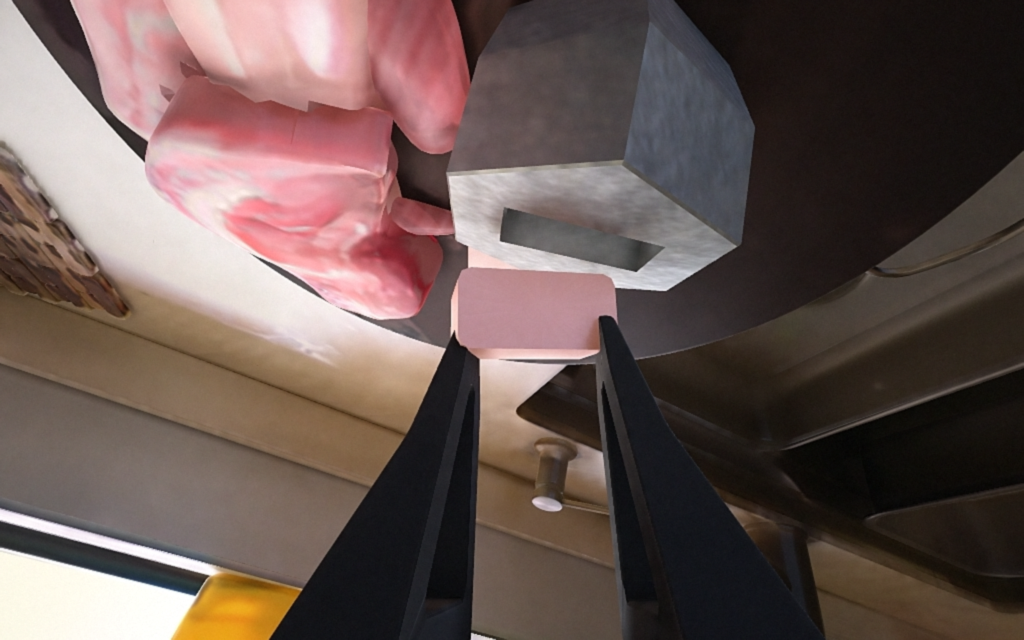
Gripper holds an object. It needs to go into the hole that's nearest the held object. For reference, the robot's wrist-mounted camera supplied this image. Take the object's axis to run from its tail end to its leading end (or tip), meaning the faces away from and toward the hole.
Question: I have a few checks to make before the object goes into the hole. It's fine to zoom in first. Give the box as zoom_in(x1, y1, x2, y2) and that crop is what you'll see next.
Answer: zoom_in(410, 90, 790, 470)
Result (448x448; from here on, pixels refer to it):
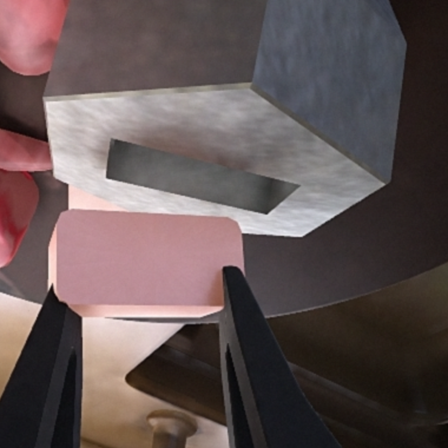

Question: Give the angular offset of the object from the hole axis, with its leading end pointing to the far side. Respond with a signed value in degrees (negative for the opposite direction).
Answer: -0.8

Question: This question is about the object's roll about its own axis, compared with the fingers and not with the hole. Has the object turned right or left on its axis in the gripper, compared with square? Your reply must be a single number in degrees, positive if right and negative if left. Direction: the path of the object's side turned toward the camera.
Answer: 16.6

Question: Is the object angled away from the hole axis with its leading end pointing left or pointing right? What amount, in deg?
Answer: Left, 13.7 degrees

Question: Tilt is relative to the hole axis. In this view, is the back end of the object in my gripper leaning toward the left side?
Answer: No

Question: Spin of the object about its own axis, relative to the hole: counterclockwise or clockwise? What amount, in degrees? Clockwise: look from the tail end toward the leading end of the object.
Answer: Clockwise, 7.8 degrees

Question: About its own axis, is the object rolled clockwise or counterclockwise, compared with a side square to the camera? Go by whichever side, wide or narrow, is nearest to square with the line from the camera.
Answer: Clockwise

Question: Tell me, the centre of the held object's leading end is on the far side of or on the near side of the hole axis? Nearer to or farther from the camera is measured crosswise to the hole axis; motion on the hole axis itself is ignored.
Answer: Far side

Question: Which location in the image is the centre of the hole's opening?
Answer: (195, 180)

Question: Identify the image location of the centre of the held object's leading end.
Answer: (139, 227)

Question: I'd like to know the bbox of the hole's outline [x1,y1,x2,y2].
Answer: [105, 137, 302, 216]

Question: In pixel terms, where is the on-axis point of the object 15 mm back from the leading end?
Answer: (141, 293)

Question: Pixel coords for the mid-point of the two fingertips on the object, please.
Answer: (148, 282)

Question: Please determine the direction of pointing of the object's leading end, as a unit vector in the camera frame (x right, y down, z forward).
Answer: [-0.02, -0.98, 0.20]

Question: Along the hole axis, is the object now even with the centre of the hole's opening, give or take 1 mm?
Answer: No

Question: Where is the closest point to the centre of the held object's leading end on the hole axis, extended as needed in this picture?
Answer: (184, 232)

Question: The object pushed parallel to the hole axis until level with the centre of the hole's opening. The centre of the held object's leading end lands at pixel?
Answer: (151, 177)

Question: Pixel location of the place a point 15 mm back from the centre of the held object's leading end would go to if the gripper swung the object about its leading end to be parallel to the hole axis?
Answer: (125, 291)
